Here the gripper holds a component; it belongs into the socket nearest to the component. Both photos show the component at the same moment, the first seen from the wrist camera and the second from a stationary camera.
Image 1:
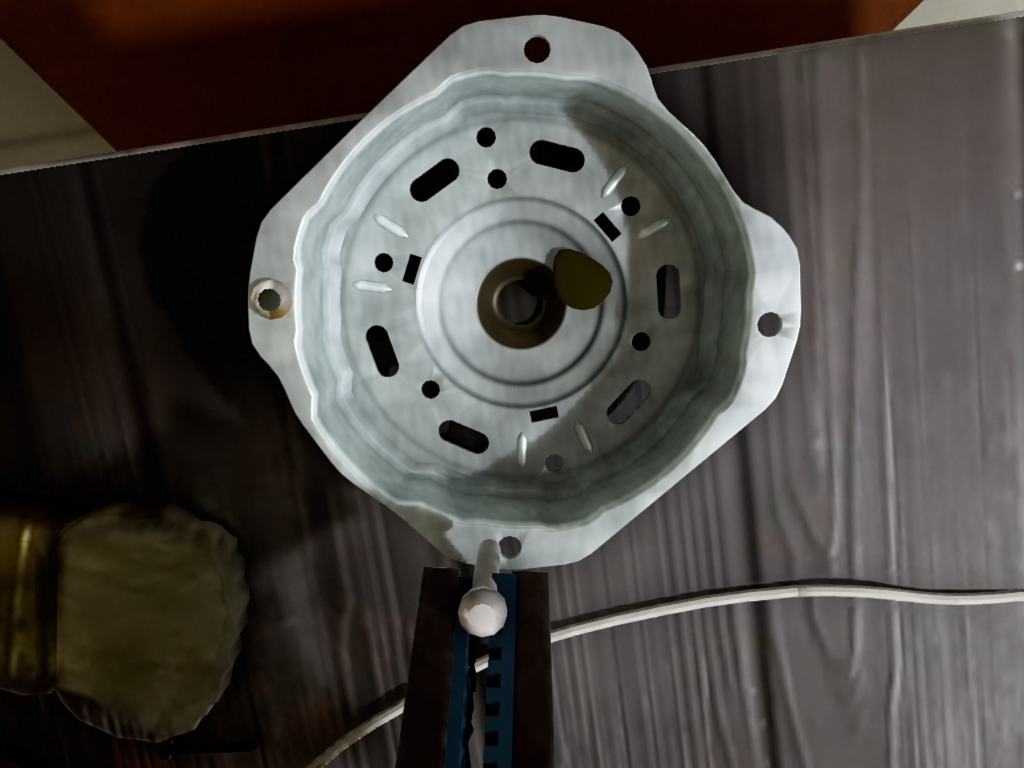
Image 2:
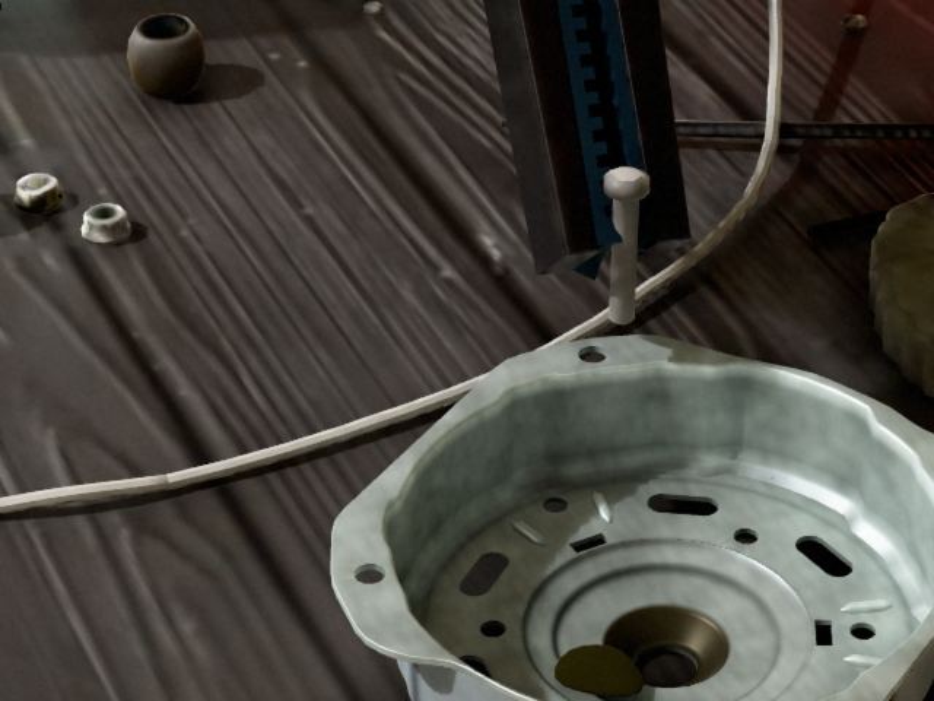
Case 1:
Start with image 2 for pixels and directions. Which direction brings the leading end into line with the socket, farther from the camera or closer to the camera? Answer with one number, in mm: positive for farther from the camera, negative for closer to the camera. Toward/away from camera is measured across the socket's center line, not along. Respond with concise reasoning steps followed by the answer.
Image 2: leading end at (621, 319), socket at (592, 354)
Image 1: leading end at (489, 548), socket at (509, 547)
Let g be the gap along the axis, d the offset away from image 2's camera, and s the offset to the right in image 2
s ≈ 4.5 mm
In image 2 it looks 5.6 mm out along the axis: 0.81 g + 0.58 d = 5.6
In image 1 it looks 0.2 mm out along the axis: 0.37 g + 0.88 d - 0.29 s = 0.2
Solving: g = 8.1 mm, d = -1.7 mm
Answer: +1.7

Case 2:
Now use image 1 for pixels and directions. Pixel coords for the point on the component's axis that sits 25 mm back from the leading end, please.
(482, 609)

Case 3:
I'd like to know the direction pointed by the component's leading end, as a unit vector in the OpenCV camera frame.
[0.01, -0.16, 0.99]

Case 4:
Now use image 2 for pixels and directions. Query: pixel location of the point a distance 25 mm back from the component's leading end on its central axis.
(626, 187)

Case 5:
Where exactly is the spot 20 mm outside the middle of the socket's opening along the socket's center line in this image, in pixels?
(594, 251)

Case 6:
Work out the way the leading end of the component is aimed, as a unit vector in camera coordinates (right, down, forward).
[0.00, 0.81, 0.58]

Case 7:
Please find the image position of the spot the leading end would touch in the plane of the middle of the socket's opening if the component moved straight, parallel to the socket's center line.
(620, 361)

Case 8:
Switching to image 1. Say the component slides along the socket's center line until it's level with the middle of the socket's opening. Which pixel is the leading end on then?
(490, 532)

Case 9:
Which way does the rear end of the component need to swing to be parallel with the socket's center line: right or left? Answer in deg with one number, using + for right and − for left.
+1
